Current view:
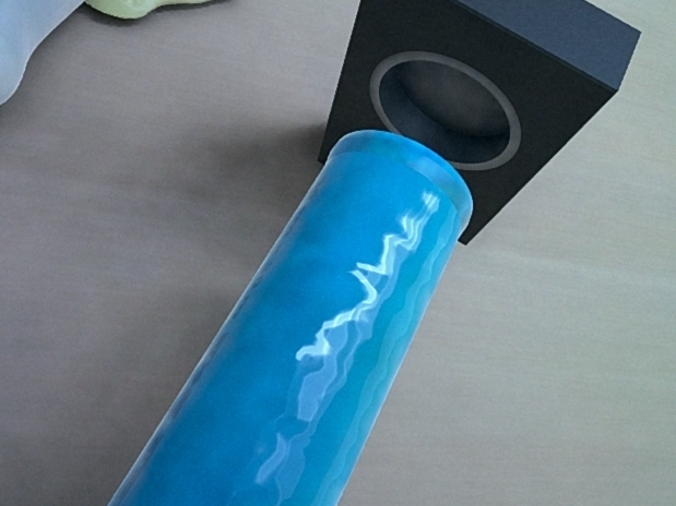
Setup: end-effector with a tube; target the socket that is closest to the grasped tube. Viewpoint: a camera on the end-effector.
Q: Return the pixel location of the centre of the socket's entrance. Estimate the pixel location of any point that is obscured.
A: (442, 115)
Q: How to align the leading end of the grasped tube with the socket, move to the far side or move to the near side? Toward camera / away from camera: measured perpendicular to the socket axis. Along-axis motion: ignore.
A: Far side
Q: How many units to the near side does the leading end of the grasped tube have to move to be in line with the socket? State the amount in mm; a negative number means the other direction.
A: -7.3
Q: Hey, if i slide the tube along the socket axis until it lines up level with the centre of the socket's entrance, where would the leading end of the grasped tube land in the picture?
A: (447, 103)
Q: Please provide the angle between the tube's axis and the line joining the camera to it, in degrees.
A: 57 deg
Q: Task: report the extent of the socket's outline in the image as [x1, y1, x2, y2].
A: [378, 60, 509, 163]
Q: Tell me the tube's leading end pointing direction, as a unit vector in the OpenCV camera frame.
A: [0.42, -0.76, 0.50]
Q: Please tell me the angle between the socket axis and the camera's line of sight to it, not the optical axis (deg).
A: 53 deg
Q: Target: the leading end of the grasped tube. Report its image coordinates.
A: (402, 181)
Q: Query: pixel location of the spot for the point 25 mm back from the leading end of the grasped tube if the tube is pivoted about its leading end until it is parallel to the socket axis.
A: (365, 246)
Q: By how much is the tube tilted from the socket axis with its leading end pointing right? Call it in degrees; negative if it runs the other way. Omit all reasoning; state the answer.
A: -1
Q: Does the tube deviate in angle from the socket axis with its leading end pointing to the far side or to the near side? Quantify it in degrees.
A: Far side, 2 deg
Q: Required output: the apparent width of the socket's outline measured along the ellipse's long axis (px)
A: 142 px
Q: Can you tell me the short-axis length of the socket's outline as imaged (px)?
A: 88 px
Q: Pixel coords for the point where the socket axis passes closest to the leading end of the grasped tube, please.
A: (398, 192)
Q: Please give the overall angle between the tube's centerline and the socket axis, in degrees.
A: 3 deg
